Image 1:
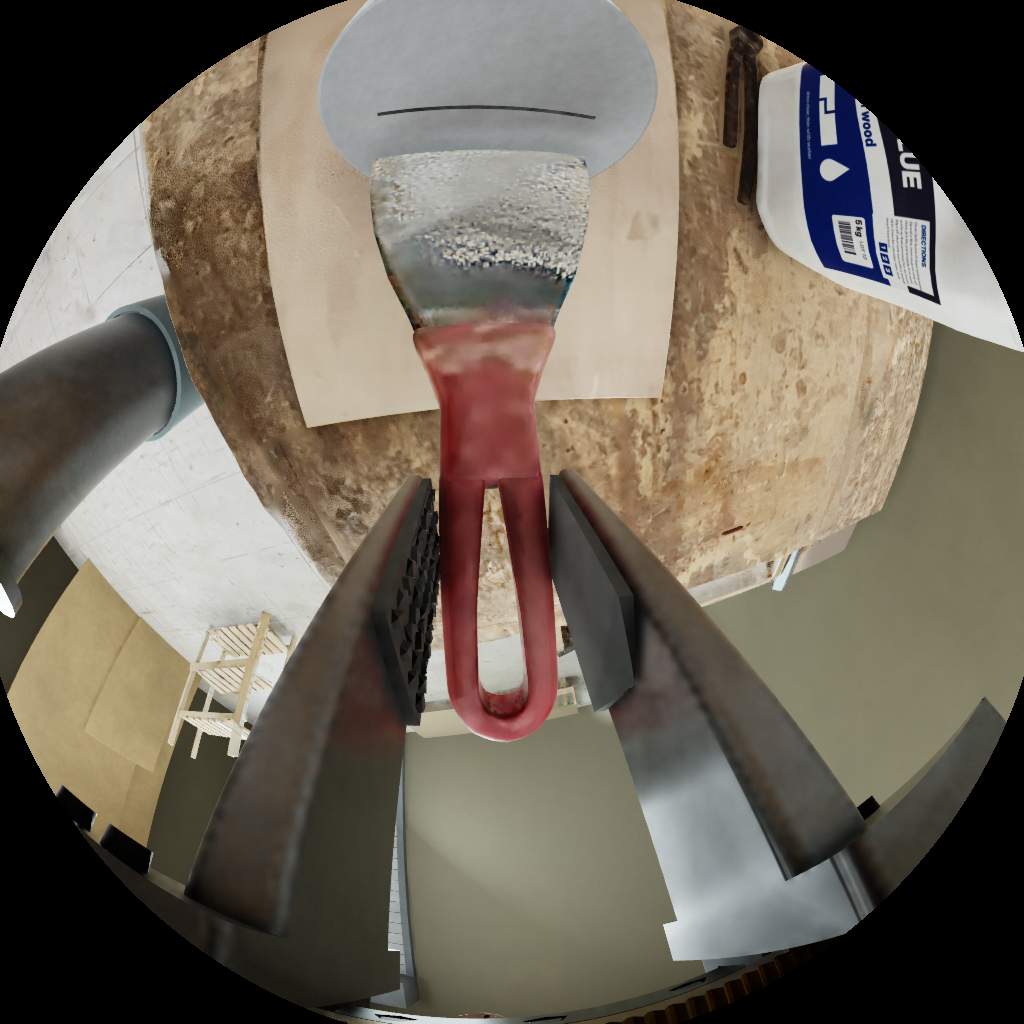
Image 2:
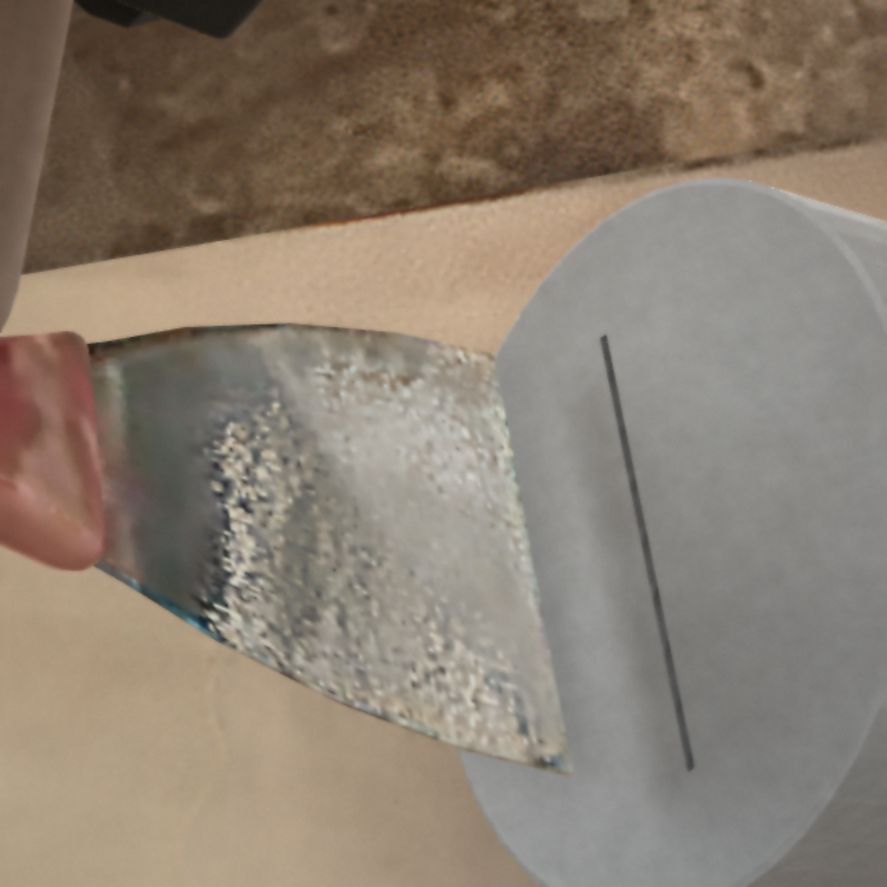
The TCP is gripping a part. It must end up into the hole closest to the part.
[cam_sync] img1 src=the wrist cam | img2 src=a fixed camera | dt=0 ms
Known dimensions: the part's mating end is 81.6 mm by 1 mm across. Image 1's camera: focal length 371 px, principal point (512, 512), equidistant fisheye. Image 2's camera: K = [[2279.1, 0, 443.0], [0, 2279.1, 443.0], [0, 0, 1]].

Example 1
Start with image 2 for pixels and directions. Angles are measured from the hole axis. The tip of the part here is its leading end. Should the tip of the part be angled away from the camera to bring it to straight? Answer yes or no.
no

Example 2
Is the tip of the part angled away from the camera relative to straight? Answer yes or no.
yes

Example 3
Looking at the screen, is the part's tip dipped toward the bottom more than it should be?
Yes

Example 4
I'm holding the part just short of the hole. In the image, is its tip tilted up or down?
Down

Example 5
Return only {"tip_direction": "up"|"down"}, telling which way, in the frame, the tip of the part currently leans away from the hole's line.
{"tip_direction": "down"}

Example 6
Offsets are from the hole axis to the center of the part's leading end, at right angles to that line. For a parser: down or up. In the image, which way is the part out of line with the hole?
down

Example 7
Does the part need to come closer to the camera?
Yes.
